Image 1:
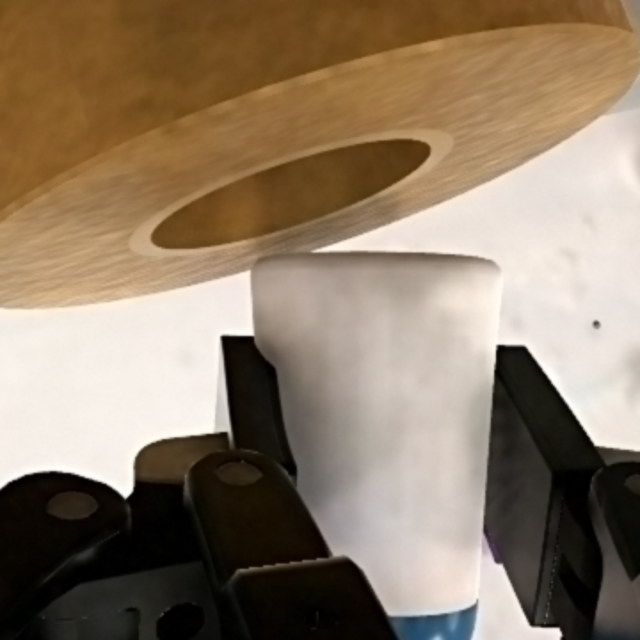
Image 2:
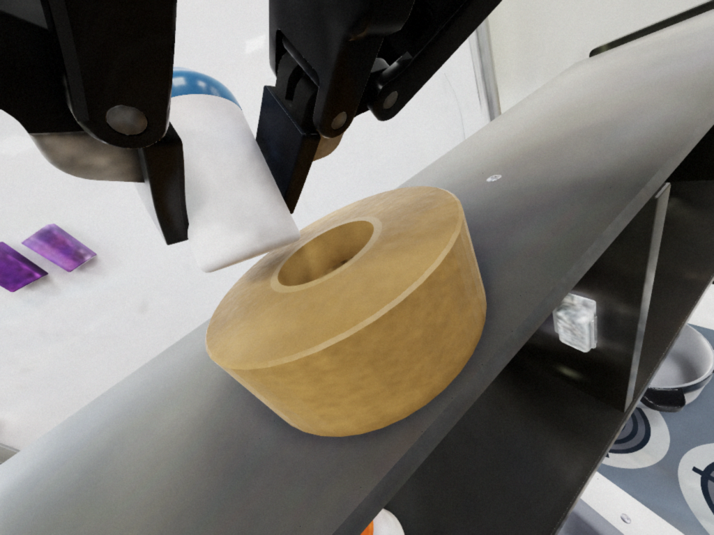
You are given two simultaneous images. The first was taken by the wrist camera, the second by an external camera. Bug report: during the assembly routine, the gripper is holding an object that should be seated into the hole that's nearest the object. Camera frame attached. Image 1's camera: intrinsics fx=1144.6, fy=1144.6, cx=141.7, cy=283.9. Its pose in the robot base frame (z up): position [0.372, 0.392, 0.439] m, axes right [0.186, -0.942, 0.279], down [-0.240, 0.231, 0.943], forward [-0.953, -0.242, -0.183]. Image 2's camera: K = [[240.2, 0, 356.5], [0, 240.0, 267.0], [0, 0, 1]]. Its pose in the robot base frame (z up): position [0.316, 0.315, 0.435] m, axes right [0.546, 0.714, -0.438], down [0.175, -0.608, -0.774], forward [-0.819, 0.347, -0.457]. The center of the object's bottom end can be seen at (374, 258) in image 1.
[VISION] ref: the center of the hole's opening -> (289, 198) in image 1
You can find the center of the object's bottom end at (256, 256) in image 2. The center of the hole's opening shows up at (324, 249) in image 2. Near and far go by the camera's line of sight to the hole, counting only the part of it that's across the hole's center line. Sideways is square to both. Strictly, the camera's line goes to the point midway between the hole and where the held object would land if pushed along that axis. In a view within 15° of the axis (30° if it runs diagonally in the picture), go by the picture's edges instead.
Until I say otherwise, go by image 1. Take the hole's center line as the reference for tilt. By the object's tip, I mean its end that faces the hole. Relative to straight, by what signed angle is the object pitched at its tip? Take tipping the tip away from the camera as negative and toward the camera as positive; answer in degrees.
+5°
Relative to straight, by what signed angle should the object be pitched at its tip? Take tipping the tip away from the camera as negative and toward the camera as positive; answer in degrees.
-5°
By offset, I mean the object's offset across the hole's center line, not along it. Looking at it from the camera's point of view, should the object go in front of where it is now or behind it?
front
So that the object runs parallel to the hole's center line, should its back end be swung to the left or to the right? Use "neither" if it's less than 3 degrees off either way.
right
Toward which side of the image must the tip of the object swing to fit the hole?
Left
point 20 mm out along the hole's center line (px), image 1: (339, 354)
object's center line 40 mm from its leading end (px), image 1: (369, 545)
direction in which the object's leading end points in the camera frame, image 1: [0.02, -1.00, 0.04]
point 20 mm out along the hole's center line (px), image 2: (290, 194)
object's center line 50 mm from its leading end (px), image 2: (192, 110)
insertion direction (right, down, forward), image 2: [0.44, 0.77, 0.46]
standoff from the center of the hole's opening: 0.68 cm
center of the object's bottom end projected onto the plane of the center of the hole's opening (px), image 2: (267, 270)
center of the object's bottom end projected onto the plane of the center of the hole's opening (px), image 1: (358, 213)
